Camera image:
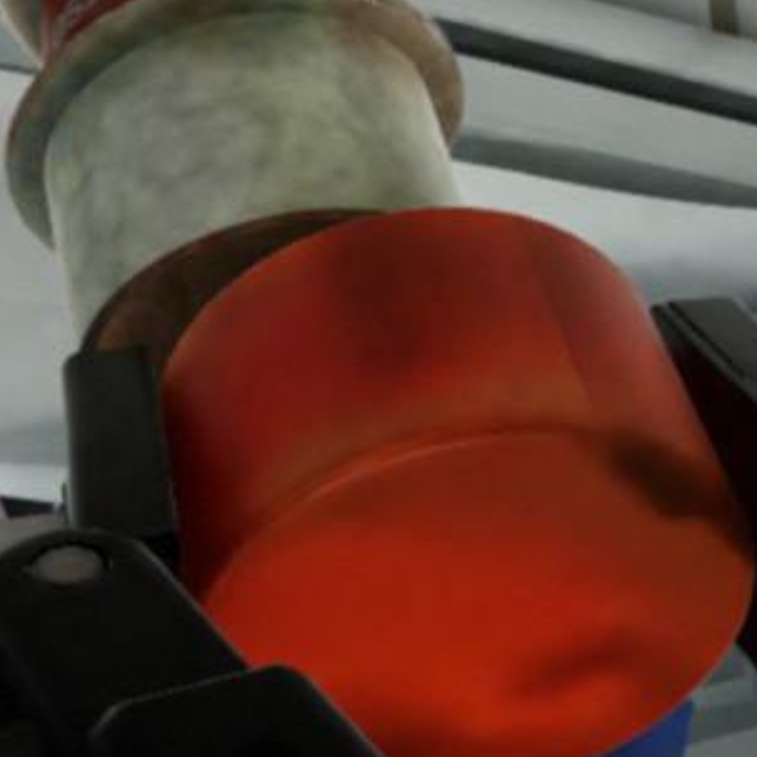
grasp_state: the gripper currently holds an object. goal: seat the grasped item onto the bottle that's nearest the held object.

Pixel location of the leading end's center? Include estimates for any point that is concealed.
(403, 403)

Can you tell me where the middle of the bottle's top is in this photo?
(286, 344)

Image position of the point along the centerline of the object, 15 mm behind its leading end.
(444, 536)

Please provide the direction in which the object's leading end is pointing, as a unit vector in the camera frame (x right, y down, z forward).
[-0.08, -0.62, 0.78]

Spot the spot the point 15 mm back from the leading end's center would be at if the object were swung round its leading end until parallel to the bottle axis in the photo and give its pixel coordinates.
(449, 559)

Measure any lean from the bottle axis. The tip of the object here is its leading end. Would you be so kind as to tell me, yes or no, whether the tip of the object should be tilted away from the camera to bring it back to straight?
No

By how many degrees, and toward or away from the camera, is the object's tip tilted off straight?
13 degrees, away from the camera.

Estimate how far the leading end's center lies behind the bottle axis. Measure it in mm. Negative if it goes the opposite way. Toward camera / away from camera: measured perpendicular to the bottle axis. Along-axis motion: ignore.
-2.5

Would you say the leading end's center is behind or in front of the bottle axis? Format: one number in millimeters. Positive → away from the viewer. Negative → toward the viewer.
-2.5
